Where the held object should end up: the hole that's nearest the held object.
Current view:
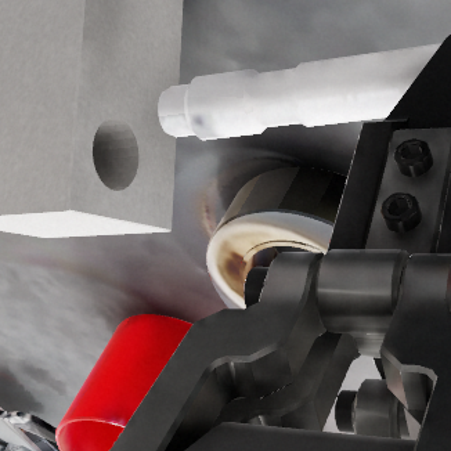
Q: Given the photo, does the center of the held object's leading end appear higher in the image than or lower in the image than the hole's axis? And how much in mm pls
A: 7.2 mm higher

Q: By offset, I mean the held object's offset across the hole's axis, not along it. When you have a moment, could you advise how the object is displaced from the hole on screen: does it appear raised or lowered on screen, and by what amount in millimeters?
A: Raised, 7.2 mm

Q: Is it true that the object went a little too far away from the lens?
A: No

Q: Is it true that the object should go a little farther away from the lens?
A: Yes

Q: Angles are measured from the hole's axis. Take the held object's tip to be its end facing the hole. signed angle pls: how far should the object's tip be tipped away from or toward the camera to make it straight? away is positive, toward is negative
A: +10°

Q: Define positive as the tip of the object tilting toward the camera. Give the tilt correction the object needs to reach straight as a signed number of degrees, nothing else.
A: -10
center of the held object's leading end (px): [166, 112]
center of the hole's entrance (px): [116, 154]
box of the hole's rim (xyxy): [92, 117, 139, 191]
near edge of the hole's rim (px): [92, 157]
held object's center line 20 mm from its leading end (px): [259, 100]
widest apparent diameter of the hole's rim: 74 px
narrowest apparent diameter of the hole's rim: 46 px
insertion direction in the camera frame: [-0.87, 0.10, 0.49]
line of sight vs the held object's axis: 64 degrees
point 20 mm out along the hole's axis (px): [195, 146]
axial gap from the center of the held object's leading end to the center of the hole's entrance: 14.3 mm
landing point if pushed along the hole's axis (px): [110, 119]
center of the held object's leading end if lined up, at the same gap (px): [172, 148]
